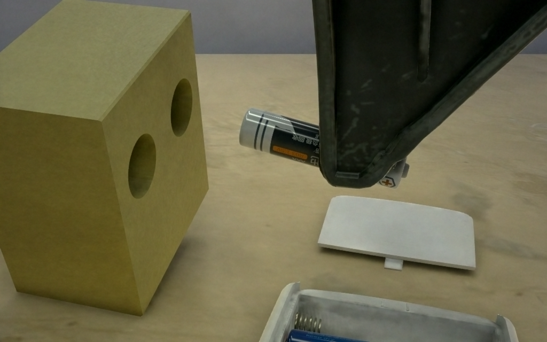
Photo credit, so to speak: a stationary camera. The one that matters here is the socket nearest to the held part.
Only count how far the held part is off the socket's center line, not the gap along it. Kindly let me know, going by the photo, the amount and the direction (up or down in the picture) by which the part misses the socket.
Down, 3 mm
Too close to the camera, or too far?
Too far.
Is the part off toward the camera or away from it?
away
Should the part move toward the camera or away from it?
toward
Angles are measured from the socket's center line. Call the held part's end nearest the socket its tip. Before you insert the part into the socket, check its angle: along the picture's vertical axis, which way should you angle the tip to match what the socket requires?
Down
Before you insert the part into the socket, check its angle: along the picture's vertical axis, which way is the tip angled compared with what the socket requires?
Up
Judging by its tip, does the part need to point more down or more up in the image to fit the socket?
down
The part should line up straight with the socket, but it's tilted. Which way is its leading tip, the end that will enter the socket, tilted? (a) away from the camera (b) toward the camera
b
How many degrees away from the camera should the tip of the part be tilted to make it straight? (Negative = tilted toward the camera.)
2°
